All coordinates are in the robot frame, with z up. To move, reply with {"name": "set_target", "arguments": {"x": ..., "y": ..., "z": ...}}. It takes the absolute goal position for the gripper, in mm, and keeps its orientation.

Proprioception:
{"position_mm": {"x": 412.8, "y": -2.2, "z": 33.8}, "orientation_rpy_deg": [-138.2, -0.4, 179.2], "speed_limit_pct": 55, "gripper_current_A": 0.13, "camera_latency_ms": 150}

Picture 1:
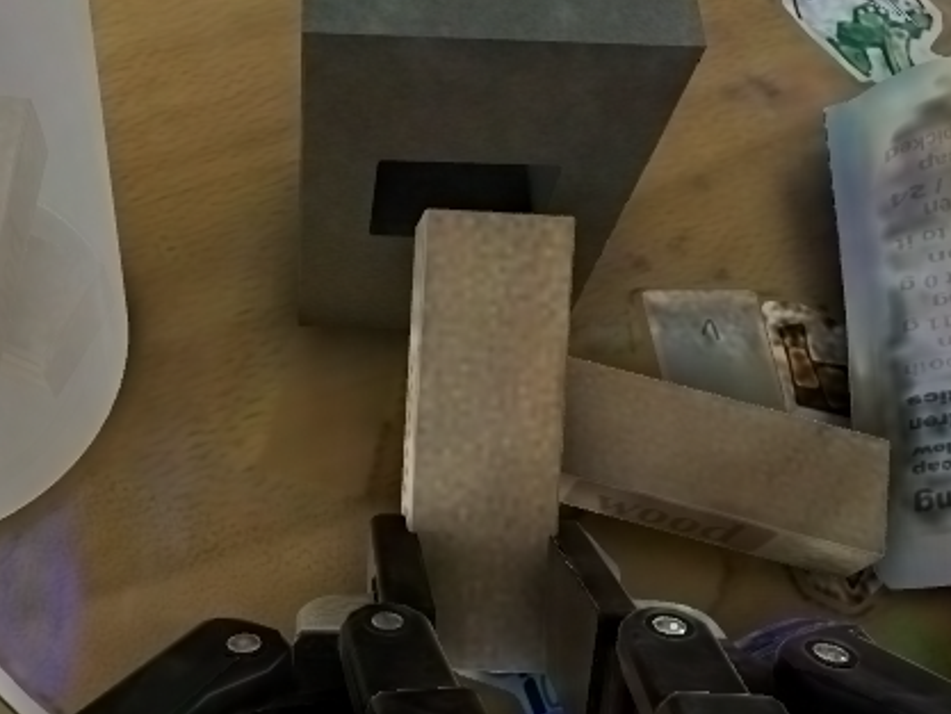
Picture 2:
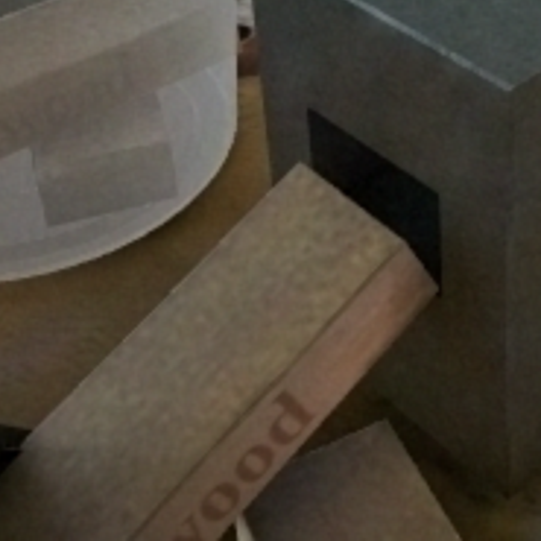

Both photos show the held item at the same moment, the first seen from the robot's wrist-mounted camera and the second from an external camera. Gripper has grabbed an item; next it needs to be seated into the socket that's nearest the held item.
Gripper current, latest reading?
0.13 A
